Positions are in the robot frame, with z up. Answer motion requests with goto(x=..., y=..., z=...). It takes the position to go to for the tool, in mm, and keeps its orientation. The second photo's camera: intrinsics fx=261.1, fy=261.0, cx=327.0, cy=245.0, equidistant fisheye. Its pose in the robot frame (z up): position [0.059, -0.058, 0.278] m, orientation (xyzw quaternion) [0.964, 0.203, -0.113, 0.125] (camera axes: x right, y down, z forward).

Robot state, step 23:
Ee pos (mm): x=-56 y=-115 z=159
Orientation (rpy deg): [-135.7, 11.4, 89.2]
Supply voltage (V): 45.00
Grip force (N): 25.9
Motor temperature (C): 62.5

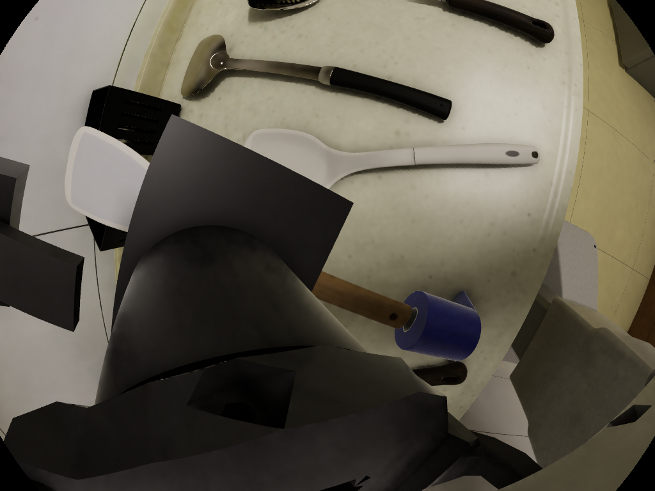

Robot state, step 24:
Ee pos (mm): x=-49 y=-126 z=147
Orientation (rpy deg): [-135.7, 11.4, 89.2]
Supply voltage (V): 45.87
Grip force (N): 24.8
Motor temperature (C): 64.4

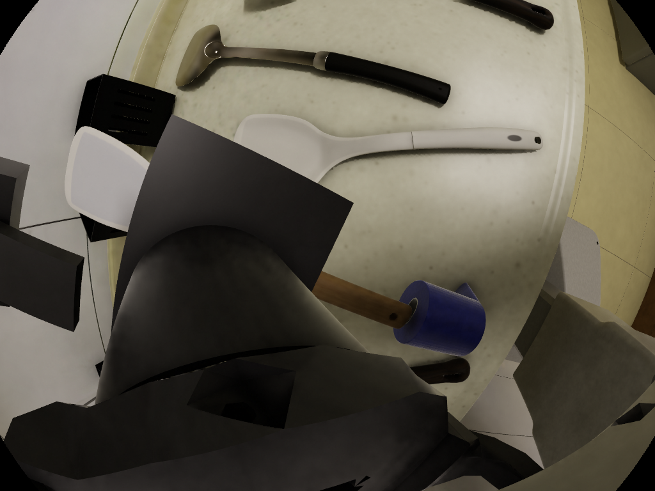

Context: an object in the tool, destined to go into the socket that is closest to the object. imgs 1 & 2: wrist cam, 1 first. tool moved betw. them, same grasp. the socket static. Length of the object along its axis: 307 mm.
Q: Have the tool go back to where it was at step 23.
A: goto(x=-56, y=-115, z=159)
